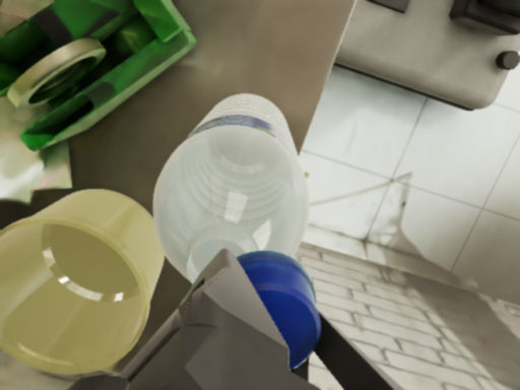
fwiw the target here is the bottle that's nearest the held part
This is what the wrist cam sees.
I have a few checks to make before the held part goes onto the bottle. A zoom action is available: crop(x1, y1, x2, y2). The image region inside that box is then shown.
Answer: crop(150, 120, 420, 390)
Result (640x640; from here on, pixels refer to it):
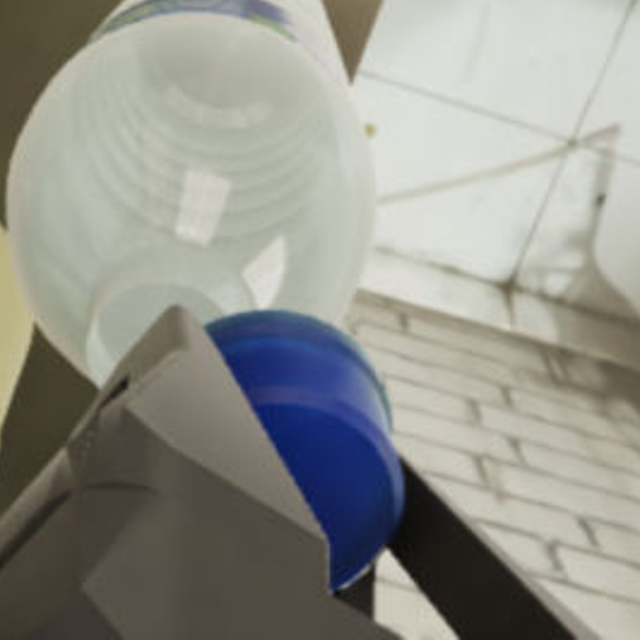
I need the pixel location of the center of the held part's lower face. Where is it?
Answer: [265, 420]
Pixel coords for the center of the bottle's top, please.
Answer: [163, 354]
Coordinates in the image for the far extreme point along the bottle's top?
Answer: [157, 422]
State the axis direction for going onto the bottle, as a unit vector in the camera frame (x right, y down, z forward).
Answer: [0.01, -0.31, 0.95]
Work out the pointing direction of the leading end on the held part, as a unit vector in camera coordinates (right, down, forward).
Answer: [-0.05, -0.33, 0.94]
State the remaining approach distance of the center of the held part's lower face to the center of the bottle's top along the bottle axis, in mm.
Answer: 26 mm
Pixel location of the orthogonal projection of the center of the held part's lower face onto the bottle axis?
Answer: [146, 439]
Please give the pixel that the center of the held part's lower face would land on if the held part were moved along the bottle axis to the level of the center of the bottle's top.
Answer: [265, 337]
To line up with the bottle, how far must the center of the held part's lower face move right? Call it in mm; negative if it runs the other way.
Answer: -17
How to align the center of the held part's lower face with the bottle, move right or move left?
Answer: Left
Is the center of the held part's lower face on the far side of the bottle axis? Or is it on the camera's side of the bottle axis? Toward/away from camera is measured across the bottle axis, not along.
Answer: Camera's side
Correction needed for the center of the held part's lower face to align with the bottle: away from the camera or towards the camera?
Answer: Away
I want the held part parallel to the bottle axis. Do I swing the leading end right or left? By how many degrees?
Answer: Right, 3°
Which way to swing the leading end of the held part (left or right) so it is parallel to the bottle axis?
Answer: Right
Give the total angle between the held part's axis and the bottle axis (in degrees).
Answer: 4°
